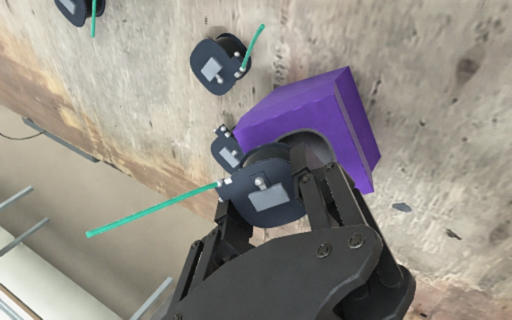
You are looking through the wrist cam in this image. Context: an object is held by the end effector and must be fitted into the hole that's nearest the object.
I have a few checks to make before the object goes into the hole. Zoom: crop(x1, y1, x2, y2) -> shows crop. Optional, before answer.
crop(160, 50, 380, 270)
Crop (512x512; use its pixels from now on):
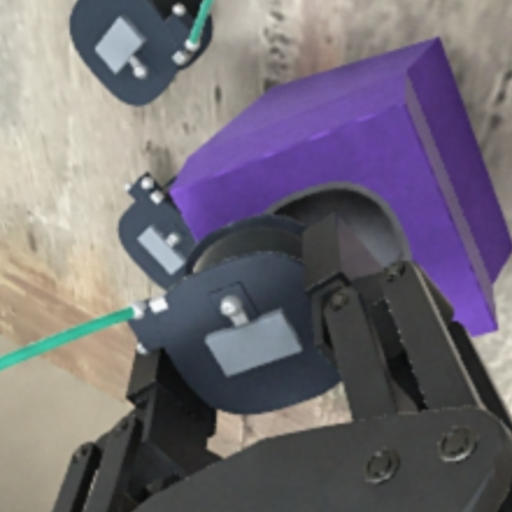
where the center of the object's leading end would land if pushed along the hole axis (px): [277, 232]
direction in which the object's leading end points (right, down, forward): [0.12, -0.49, 0.86]
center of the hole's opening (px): [331, 253]

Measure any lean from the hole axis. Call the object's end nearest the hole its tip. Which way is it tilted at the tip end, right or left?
left

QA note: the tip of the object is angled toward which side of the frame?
Left
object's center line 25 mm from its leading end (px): [252, 350]

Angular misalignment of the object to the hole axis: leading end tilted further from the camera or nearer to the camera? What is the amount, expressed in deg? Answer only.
1.6 deg further

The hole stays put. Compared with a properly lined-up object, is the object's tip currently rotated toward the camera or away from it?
The tip is rotated 1.6° away from the camera.
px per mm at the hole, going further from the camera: 3.7
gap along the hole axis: 22.1 mm

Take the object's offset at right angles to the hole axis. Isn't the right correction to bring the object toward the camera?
No

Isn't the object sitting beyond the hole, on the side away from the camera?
No
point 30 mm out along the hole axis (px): [318, 326]
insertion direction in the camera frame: [0.19, -0.50, 0.84]
